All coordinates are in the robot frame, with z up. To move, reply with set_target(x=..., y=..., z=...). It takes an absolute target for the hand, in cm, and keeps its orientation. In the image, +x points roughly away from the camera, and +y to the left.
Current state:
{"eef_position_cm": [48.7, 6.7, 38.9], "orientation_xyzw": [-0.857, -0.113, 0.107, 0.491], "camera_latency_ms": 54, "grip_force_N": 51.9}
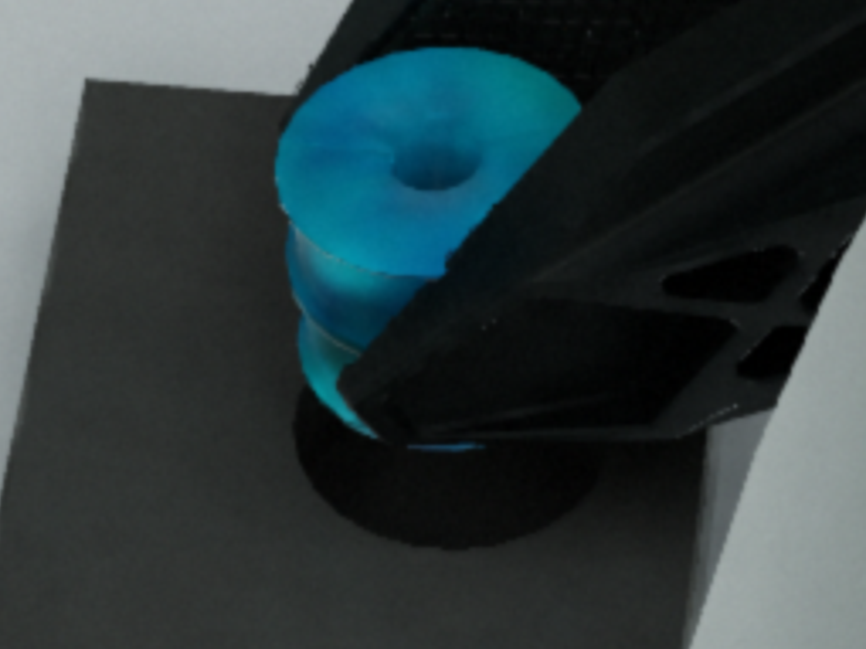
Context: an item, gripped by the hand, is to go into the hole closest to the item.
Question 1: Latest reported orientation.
[-0.857, -0.113, 0.107, 0.491]
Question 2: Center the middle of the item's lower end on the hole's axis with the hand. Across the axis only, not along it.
set_target(x=48.7, y=6.7, z=38.9)
